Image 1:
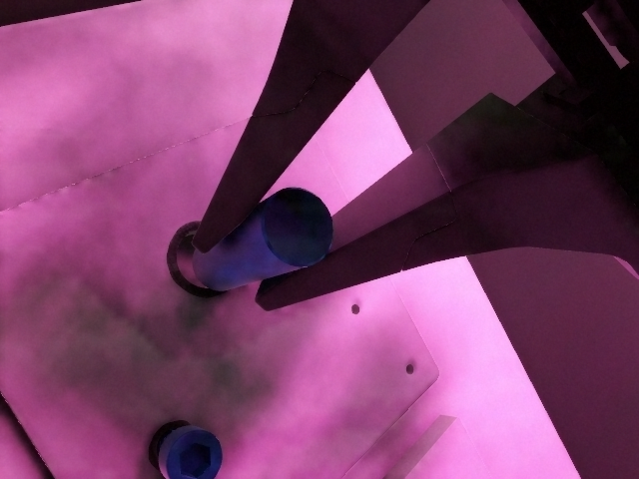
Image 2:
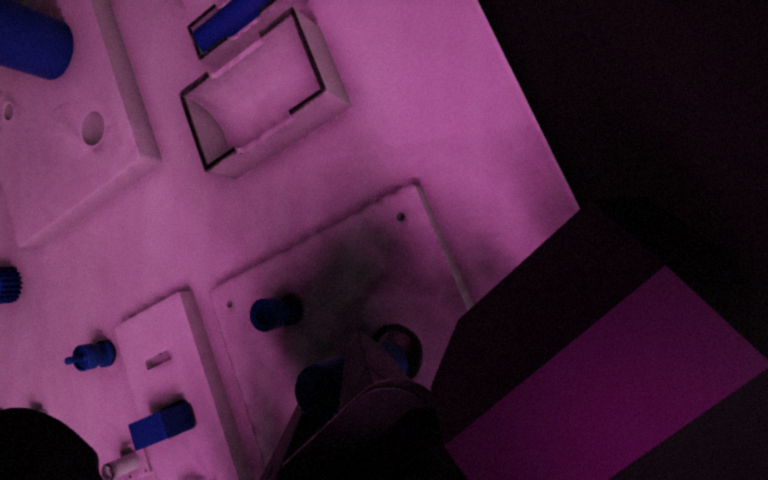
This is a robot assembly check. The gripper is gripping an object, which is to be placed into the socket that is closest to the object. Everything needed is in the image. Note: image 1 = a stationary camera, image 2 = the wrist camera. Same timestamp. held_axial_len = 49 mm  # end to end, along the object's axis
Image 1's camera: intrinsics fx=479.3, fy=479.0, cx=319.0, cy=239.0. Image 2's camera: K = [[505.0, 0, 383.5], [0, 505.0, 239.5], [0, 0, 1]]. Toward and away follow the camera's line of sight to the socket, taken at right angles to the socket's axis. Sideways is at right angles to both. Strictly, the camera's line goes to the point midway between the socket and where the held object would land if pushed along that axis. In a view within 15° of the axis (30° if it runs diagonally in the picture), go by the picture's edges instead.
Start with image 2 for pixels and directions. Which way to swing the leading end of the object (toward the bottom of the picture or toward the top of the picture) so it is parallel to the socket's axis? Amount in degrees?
Up, 2°
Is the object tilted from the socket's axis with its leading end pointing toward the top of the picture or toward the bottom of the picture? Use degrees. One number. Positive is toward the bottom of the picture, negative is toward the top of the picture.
+2
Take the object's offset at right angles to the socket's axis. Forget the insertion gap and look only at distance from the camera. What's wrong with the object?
Too far from the camera.
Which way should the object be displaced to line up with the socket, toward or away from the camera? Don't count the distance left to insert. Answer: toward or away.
toward
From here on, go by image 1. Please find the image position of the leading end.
[220, 262]
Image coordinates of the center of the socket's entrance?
[207, 257]
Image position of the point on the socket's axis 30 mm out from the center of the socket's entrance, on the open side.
[248, 236]
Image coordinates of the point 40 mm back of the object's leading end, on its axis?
[279, 235]
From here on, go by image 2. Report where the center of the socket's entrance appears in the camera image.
[395, 353]
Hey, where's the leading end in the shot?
[388, 362]
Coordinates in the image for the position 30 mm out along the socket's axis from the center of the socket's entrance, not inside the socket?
[359, 371]
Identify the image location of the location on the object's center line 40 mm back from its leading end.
[334, 385]
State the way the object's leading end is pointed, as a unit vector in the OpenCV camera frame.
[0.43, 0.04, 0.90]
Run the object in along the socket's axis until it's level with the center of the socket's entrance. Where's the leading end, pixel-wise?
[390, 361]
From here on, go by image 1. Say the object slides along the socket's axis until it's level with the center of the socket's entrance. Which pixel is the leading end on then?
[217, 263]
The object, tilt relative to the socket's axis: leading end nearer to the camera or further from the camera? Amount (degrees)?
Further, 2°
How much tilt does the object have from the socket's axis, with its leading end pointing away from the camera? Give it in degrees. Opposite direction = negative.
+2
